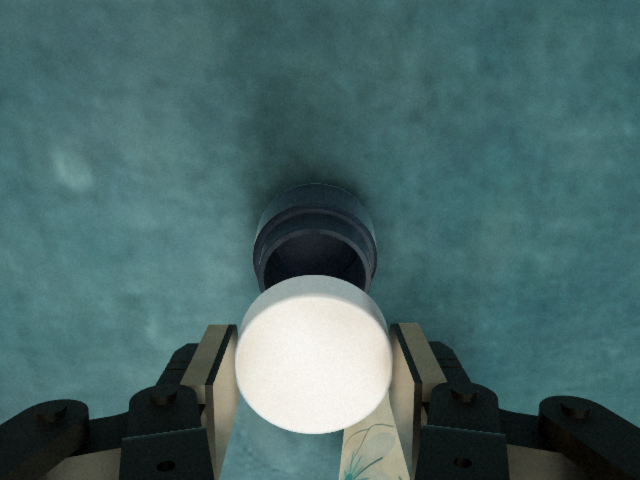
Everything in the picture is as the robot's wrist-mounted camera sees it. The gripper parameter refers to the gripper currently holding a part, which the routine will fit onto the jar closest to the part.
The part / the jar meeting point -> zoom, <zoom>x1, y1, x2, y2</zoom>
<zoom>250, 180, 510, 440</zoom>
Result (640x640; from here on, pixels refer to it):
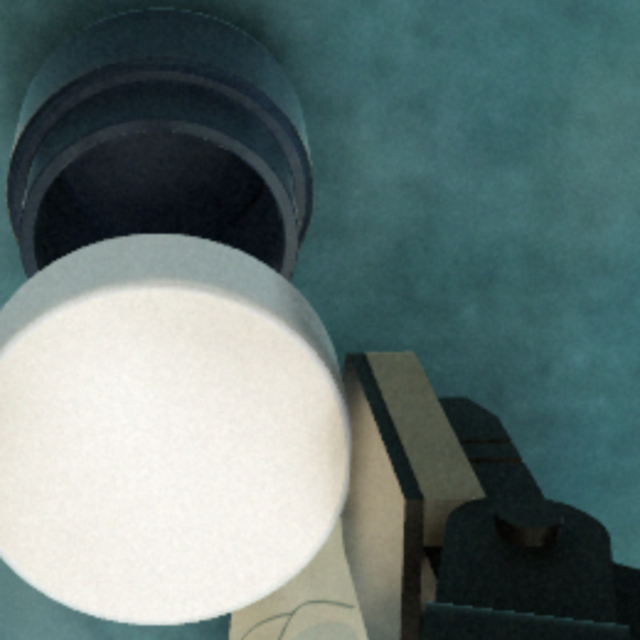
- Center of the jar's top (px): (158, 243)
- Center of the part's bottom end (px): (157, 403)
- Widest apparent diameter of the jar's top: 282 px
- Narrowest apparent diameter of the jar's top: 240 px
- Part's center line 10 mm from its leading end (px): (157, 451)
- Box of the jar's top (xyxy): [19, 118, 299, 358]
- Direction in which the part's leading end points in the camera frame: [-0.01, -0.33, 0.94]
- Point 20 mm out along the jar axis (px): (156, 331)

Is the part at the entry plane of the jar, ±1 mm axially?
No
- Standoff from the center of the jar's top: 33.5 mm
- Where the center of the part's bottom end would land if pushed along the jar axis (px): (161, 245)

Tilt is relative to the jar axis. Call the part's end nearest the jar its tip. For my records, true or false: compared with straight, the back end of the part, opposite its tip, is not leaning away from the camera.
True

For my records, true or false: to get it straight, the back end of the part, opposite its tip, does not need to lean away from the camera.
False
